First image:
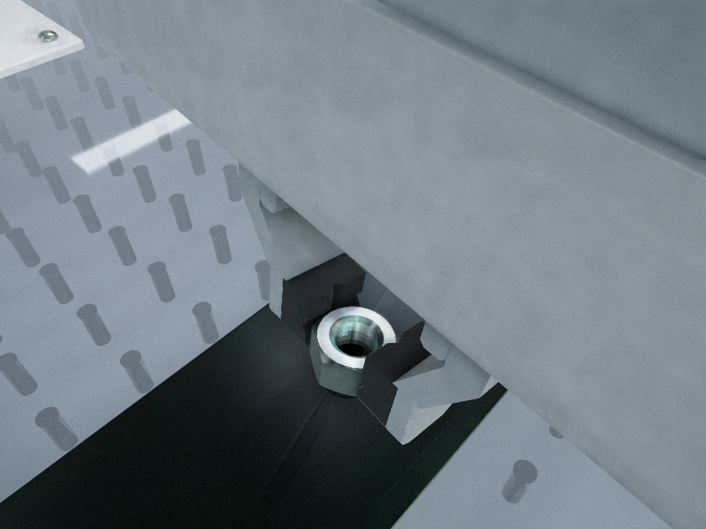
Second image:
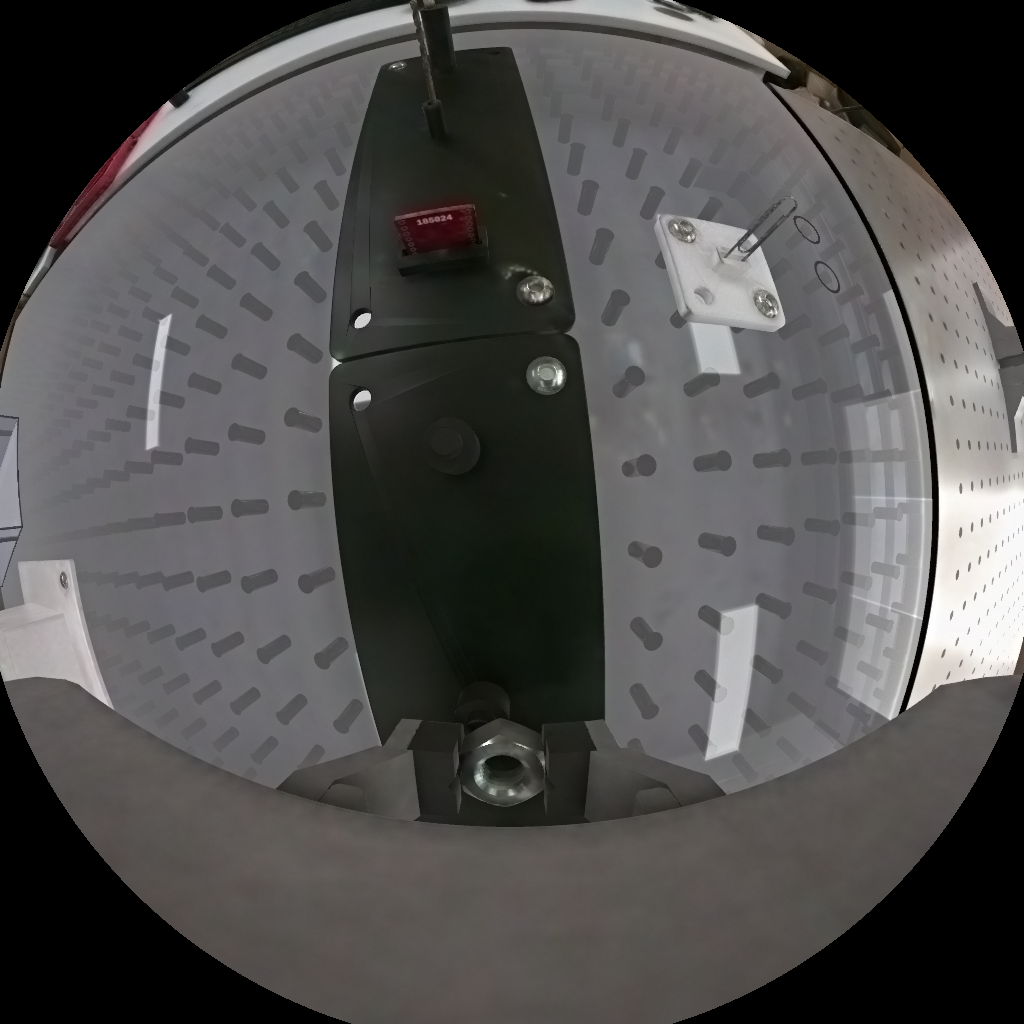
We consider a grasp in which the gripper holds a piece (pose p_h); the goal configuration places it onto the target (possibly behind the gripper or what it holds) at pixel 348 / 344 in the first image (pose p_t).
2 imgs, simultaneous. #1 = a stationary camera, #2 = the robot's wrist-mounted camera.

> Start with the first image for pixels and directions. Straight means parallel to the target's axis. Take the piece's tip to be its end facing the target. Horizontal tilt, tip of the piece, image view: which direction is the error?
Left
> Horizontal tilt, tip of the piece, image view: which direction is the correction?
Right
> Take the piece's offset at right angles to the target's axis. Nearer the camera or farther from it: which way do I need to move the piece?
Farther from it.
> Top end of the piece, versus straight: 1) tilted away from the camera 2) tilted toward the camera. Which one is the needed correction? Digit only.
2
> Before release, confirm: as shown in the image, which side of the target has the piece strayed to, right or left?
Right
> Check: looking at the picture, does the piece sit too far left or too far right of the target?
Too far right
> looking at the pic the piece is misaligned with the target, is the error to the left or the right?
to the right
